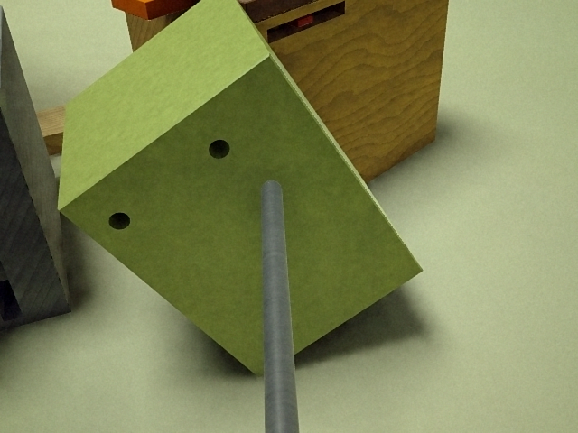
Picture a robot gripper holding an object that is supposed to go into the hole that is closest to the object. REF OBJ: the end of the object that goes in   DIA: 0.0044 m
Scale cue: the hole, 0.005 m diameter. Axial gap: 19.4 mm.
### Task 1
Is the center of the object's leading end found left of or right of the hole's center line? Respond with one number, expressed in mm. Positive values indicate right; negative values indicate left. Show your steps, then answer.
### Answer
Leading end at [271, 185], hole at [219, 149]
Gap along the axis ≈ 19.4 mm
Pushed straight in, it lands at [252, 143]
Its miss has a component of 33.4 px right
Scale that way ≈ 4.23 px/mm
Offset = 33.4 / 4.23 = 7.9 mm
So: 7.9
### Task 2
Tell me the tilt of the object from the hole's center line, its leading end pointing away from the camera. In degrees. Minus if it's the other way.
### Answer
6
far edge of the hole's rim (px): [222, 157]
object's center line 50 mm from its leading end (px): [278, 352]
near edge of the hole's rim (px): [215, 140]
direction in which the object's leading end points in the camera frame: [-0.05, -0.53, 0.85]
